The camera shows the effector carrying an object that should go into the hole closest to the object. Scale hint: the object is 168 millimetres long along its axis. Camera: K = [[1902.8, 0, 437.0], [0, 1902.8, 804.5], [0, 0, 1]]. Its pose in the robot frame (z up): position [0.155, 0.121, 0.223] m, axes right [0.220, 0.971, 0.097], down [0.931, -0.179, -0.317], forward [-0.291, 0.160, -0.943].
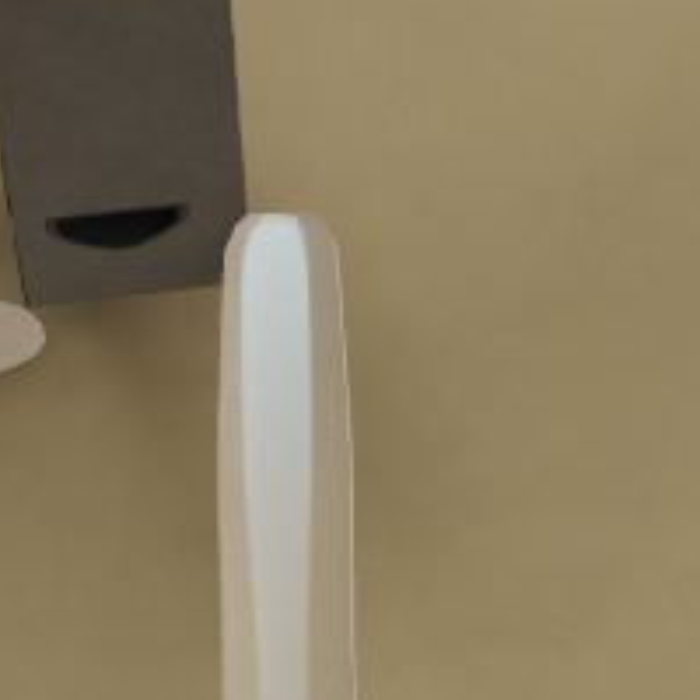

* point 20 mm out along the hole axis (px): (143, 322)
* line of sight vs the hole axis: 27.1°
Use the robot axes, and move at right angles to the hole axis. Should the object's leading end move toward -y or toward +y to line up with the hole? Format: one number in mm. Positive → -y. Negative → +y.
17
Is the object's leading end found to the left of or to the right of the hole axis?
right
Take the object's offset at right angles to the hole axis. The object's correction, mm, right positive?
-17 mm
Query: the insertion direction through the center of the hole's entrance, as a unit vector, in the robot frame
[-0.88, 0.00, -0.47]
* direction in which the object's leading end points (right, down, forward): [-0.08, -0.69, 0.72]
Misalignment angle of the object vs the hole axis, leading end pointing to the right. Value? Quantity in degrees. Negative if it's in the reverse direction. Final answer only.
9.2
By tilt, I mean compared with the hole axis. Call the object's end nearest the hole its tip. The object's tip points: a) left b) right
b
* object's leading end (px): (280, 214)
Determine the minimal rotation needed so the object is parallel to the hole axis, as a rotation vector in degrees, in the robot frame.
[-4, 0, 8]
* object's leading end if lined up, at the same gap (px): (120, 234)
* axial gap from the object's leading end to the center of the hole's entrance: 1 mm
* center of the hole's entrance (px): (118, 230)
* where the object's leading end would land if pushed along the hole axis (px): (278, 209)
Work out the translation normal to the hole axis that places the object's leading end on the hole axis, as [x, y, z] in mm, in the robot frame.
[0.0, -17.4, 0.1]
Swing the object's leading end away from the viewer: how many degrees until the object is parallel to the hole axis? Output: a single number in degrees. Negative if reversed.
-2.1
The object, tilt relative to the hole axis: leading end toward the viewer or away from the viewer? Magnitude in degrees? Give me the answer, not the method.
away, 2.1°
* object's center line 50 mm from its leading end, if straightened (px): (381, 469)
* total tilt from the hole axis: 9.4°
